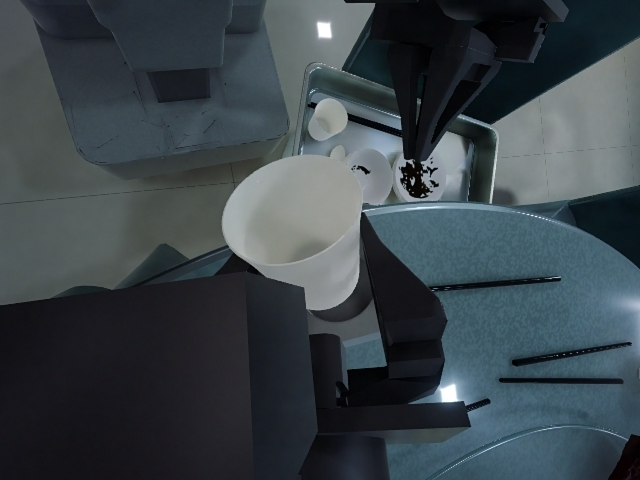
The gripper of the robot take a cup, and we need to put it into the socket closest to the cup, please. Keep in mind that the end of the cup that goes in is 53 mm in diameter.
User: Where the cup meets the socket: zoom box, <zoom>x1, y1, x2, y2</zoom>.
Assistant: <zoom>140, 170, 360, 390</zoom>
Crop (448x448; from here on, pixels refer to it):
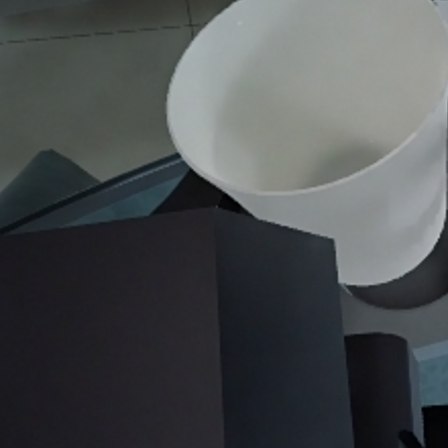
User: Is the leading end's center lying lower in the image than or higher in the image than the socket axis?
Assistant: Lower
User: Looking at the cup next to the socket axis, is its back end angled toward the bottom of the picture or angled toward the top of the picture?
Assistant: Up
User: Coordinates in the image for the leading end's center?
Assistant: [369, 214]
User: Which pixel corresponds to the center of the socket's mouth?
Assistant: [398, 227]
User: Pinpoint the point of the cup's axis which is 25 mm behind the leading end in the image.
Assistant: [351, 174]
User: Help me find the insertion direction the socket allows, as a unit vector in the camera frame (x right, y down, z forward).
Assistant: [0.21, 0.41, 0.89]
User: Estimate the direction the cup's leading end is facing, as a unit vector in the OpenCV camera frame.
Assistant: [0.21, 0.57, 0.80]
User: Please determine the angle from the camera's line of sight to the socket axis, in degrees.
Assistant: 19
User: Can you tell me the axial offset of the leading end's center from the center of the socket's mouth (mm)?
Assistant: 27.9
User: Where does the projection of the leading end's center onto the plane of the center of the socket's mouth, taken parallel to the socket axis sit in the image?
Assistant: [385, 237]
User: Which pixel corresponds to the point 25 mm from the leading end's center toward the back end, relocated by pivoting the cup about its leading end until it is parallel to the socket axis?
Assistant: [351, 188]
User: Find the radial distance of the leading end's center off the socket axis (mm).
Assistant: 6.2
